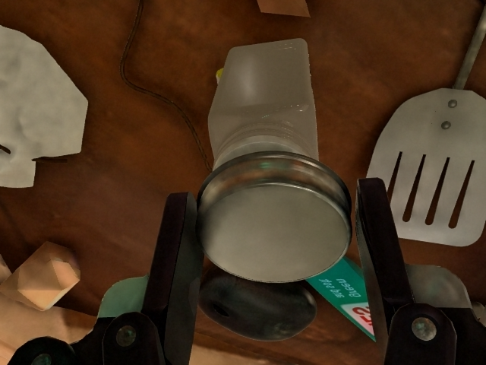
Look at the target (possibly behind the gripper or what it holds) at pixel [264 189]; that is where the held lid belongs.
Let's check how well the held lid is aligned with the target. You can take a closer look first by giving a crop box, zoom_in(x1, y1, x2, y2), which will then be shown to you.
zoom_in(160, 30, 460, 330)
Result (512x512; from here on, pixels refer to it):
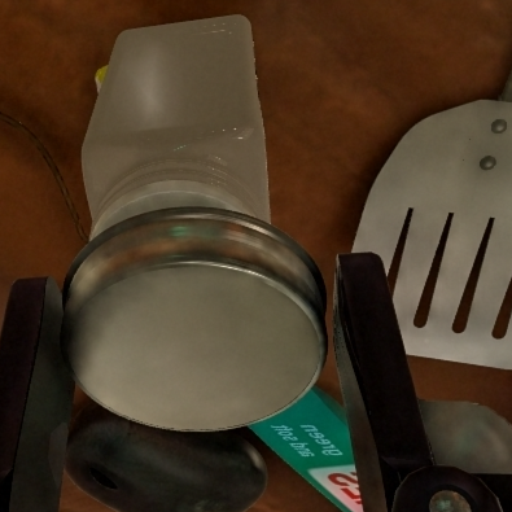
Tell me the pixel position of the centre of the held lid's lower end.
[192, 306]
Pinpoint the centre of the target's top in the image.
[177, 272]
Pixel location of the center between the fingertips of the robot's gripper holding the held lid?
[192, 288]
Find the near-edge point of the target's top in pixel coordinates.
[179, 192]
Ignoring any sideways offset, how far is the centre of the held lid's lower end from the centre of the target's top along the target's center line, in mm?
28.0 mm
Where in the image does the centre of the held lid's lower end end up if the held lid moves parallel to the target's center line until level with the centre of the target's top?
[194, 218]
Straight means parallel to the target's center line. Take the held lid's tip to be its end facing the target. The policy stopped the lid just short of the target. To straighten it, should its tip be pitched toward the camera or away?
Its tip should be pitched away from the camera.
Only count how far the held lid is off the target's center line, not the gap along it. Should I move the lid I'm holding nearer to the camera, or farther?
I should move it farther.
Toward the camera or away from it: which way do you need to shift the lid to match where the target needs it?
Away
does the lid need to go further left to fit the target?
yes
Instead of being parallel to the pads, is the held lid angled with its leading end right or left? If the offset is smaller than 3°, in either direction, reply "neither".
neither
